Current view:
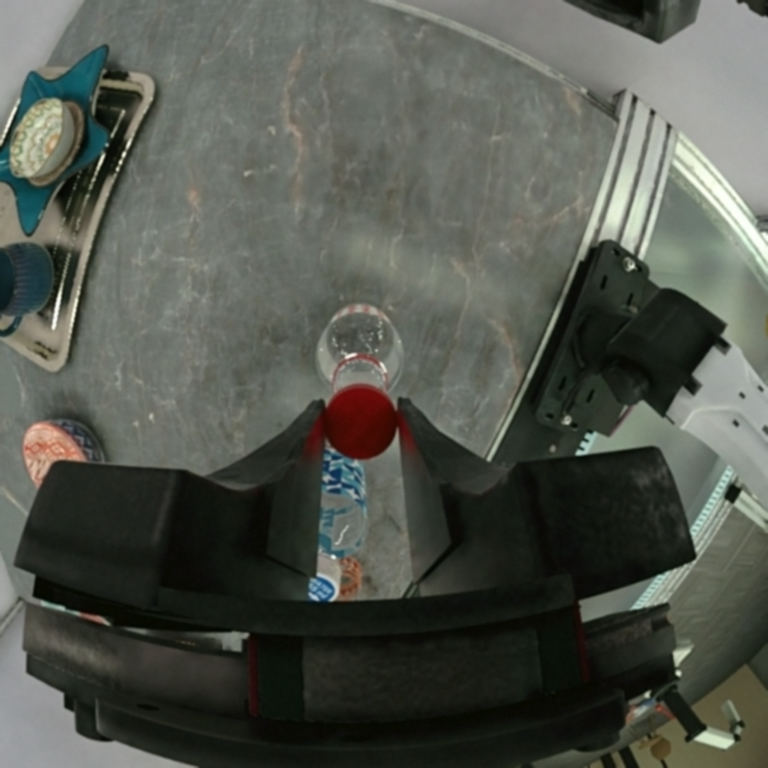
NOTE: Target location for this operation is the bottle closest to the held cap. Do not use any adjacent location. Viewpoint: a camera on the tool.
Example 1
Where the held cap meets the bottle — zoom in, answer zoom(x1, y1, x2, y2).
zoom(290, 350, 440, 500)
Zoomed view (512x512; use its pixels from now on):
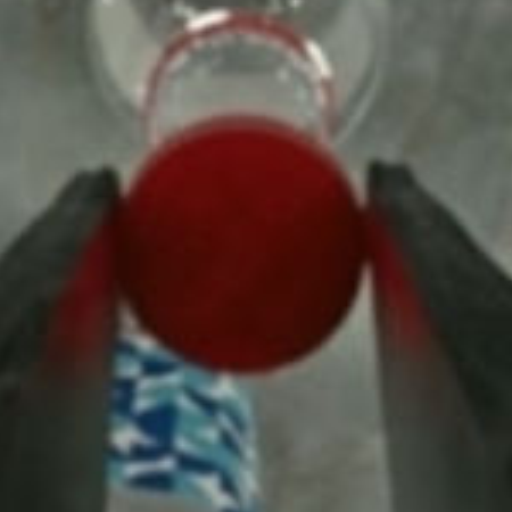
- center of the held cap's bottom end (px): (240, 236)
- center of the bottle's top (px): (238, 136)
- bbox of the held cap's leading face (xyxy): [118, 113, 363, 353]
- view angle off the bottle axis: 17 deg
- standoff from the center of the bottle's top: 34 mm
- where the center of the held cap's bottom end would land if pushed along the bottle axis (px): (240, 147)

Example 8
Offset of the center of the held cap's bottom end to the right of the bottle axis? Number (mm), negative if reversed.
0

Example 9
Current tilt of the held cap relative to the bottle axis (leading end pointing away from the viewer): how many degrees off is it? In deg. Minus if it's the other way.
10

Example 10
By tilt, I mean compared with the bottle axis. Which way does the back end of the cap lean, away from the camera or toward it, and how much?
Toward the camera, 10 degrees.

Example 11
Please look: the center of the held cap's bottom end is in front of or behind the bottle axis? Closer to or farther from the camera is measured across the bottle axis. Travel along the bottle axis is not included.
behind

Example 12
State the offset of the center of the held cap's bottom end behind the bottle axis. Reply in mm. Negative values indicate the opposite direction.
2
